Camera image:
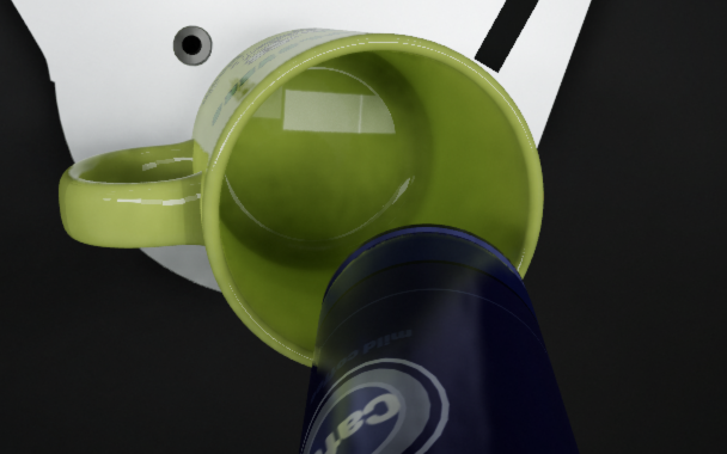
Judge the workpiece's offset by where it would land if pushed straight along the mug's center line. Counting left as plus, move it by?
8.6 mm
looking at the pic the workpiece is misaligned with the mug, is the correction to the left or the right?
to the left
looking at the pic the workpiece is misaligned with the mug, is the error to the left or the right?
to the right
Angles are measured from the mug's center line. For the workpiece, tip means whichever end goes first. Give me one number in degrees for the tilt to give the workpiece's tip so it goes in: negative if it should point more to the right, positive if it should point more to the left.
+14.1°
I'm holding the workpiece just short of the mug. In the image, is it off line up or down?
down
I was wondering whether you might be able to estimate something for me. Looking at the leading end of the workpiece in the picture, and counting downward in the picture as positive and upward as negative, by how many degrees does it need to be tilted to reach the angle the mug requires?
+8.4°
